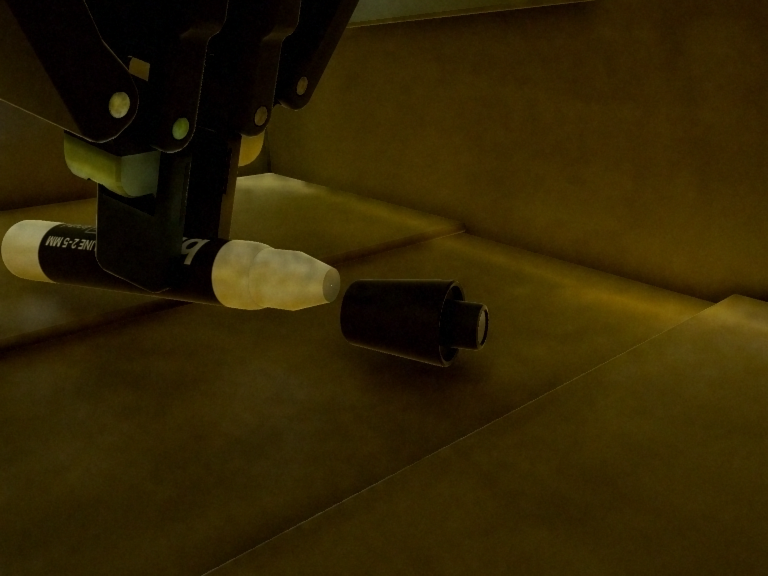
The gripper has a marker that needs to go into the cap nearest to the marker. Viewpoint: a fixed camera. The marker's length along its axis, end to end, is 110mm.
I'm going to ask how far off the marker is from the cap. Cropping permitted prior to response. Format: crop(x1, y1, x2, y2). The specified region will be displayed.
crop(150, 170, 380, 400)
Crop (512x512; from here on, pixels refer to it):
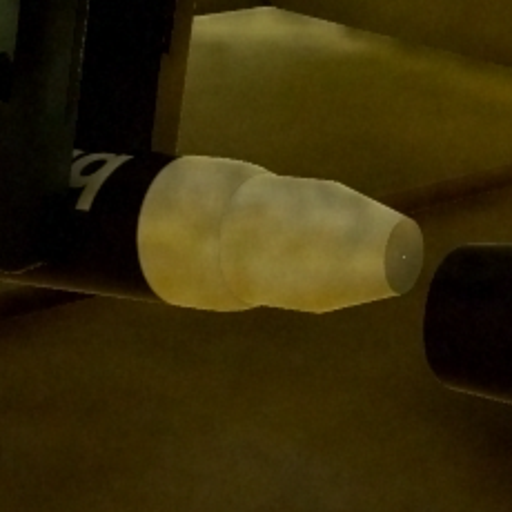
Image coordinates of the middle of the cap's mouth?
(459, 315)
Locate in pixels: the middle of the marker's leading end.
(404, 256)
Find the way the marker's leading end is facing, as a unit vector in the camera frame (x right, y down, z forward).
[0.89, 0.10, -0.43]
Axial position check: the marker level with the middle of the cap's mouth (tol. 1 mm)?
no
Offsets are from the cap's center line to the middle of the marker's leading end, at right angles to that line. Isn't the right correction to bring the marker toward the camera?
No
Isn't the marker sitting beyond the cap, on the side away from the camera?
No
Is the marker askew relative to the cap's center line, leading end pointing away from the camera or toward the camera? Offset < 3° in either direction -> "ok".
ok
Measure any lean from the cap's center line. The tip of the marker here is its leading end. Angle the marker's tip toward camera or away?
away
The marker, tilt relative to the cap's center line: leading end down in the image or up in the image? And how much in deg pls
0.6° down
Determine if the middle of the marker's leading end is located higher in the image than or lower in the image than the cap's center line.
higher
